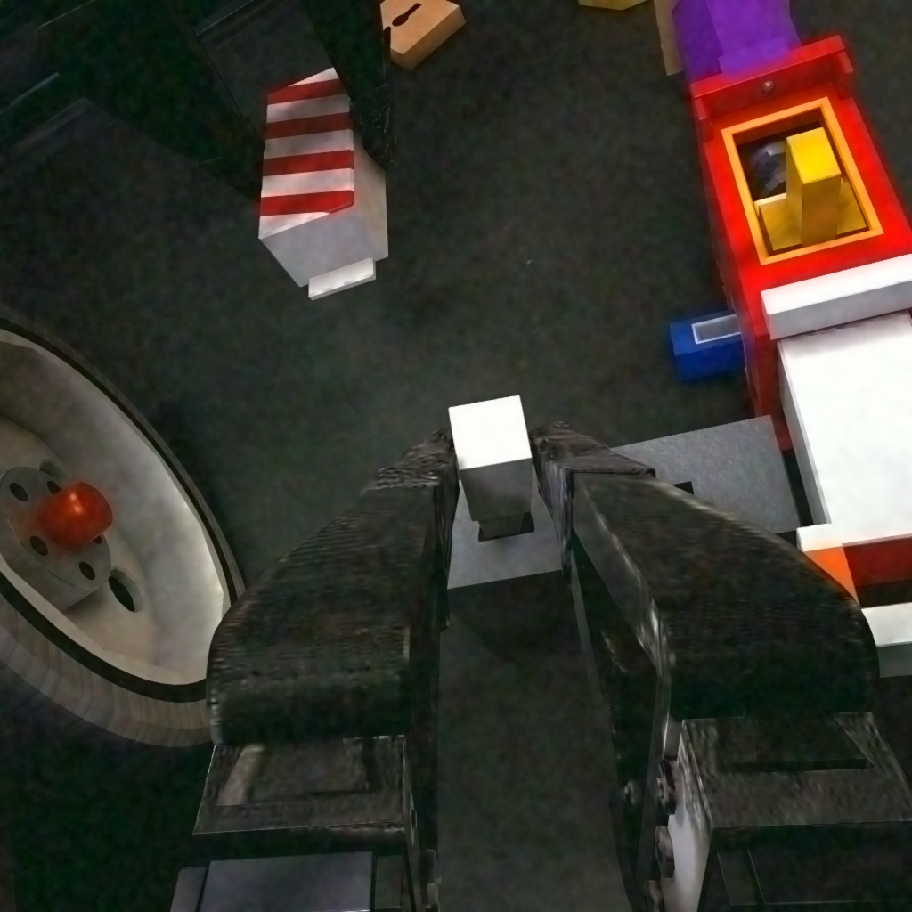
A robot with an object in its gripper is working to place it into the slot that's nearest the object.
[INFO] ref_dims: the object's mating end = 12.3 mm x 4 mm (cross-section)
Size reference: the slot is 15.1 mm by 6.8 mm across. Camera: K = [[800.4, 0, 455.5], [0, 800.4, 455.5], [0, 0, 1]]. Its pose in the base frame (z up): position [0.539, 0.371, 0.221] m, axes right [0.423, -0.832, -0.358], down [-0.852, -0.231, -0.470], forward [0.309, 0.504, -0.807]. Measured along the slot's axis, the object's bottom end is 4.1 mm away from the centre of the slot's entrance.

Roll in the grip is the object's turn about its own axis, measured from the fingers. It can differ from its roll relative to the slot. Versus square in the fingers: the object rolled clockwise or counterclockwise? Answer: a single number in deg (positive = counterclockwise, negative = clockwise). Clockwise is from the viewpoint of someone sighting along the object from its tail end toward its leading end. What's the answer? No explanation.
6
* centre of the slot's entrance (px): [505, 525]
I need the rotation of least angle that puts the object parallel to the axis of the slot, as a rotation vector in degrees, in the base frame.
[-19, 2, 0]
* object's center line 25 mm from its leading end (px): [498, 499]
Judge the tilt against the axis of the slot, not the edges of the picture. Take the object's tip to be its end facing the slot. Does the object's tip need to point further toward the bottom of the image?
Yes
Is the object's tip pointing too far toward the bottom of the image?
No
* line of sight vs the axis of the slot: 30°
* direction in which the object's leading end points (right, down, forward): [0.09, 0.33, 0.94]
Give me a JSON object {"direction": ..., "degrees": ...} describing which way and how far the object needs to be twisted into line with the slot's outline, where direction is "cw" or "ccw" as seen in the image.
{"direction": "cw", "degrees": 5}
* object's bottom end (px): [501, 527]
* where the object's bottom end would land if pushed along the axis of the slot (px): [506, 534]
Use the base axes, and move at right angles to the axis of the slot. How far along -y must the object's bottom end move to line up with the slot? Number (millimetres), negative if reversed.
-1.4
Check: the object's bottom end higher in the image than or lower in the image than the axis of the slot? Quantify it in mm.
2.6 mm lower
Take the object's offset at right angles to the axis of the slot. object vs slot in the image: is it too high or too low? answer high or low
low
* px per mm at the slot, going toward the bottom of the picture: 3.5
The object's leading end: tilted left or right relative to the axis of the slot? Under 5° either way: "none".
left
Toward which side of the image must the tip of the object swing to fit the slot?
Right
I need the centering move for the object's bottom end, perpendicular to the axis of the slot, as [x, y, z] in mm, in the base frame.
[2.2, 1.4, 0.0]
